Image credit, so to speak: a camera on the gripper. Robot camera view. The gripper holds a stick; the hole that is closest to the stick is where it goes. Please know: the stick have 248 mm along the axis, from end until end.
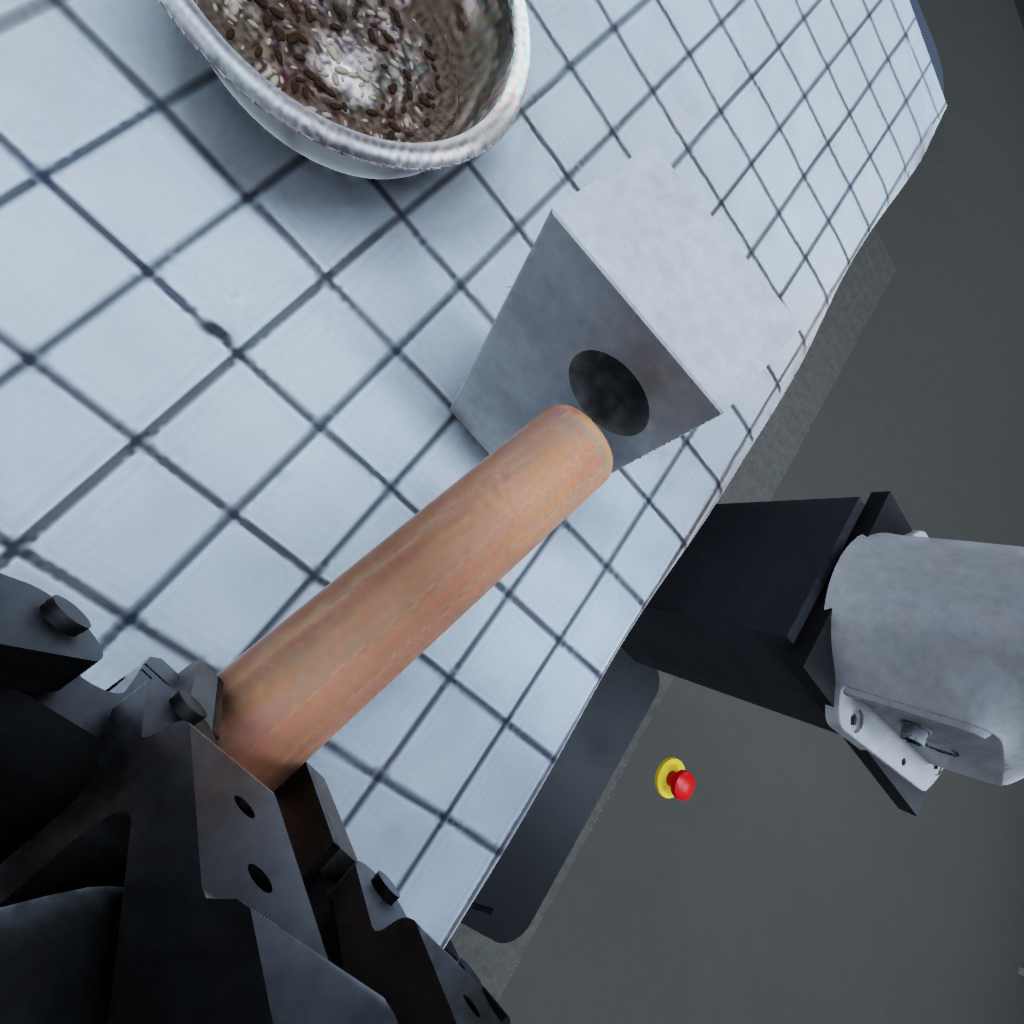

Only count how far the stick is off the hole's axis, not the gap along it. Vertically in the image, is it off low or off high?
Low
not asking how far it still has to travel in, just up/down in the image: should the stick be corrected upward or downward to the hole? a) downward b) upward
b
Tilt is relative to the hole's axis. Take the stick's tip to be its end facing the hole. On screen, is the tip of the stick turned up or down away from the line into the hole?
down
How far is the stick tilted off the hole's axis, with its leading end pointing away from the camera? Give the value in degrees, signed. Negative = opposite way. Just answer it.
-2
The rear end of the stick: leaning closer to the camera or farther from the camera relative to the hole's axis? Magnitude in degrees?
farther, 2 degrees
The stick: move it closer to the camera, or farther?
Closer
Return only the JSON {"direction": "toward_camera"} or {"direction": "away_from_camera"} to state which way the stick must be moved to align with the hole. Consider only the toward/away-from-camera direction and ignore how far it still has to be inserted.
{"direction": "toward_camera"}
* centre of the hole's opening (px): (607, 395)
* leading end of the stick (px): (582, 438)
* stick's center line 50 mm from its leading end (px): (456, 548)
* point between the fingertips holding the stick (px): (218, 770)
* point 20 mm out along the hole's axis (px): (565, 433)
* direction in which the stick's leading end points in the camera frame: [0.71, -0.62, 0.34]
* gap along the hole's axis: 15.3 mm
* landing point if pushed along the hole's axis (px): (613, 409)
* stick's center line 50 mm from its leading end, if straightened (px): (462, 552)
